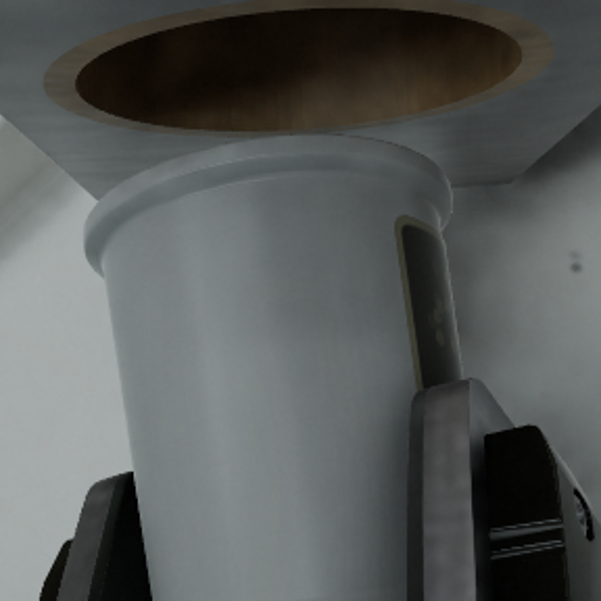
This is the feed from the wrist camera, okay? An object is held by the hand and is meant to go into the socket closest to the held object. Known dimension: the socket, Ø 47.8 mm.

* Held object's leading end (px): (268, 219)
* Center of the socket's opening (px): (299, 81)
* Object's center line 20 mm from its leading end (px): (290, 370)
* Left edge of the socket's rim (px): (79, 95)
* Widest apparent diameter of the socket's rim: 447 px
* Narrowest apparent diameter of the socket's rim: 120 px
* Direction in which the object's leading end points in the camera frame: [-0.15, -0.94, 0.32]
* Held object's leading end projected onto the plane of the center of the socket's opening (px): (262, 127)
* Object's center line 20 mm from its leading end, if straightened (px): (279, 376)
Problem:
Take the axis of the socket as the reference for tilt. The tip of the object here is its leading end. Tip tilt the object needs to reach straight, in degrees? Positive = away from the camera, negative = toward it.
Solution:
-15°
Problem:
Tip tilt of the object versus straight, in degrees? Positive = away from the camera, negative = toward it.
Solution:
+15°
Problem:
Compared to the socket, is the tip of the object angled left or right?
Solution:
Left.
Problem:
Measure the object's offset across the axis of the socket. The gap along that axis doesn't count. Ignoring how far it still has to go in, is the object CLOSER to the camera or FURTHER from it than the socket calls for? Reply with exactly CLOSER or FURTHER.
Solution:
FURTHER
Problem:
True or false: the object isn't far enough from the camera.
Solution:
False
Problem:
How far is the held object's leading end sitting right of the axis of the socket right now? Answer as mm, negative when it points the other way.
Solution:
-4.8
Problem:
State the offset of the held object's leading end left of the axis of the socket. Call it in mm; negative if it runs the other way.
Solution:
4.8
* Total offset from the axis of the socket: 21.8 mm
